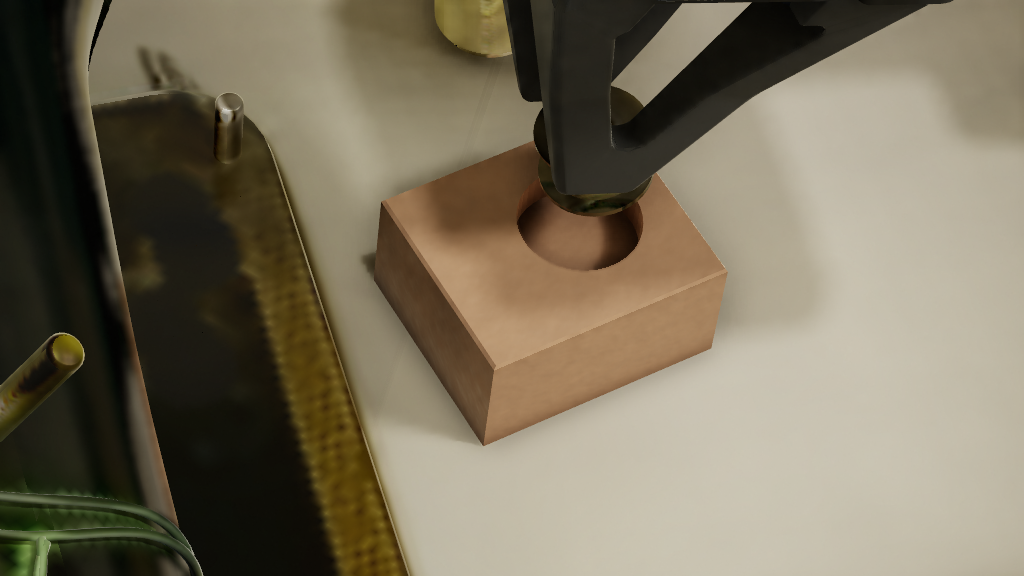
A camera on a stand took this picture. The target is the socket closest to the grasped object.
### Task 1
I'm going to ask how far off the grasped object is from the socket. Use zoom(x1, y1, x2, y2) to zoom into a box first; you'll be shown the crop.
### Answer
zoom(460, 90, 750, 380)
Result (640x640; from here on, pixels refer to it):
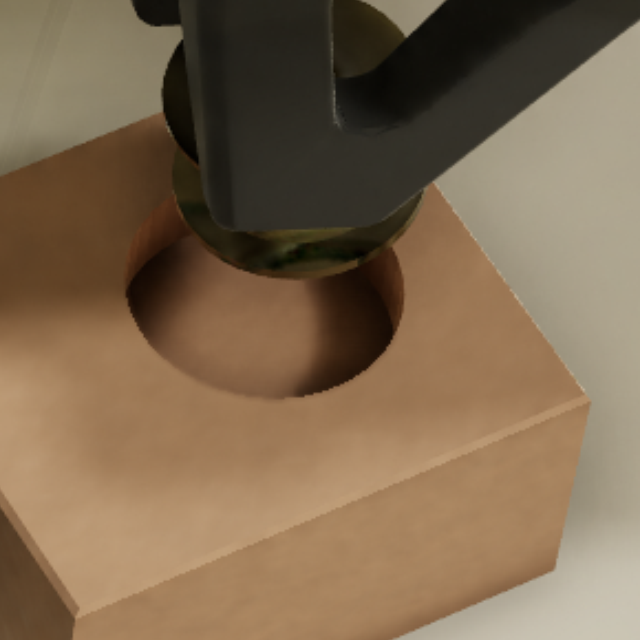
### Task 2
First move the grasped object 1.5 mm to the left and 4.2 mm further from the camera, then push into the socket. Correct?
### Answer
No. That move goes the wrong way. Tilt the grasped object's upper end 10° to the right, pivoting on its bottom. Shift the grasped object 1.5 mm to the left and 4.2 mm nearer to the camera. Then push it straight in.
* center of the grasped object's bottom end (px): x=300, y=176
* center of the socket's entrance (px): x=264, y=284
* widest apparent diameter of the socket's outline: 282 px
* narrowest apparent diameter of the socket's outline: 222 px
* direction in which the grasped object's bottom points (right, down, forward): [0.08, 0.58, 0.81]
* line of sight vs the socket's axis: 37°
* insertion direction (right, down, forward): [-0.08, 0.58, 0.81]
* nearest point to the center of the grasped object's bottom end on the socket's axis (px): x=275, y=215
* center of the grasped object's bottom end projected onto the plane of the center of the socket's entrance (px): x=289, y=246
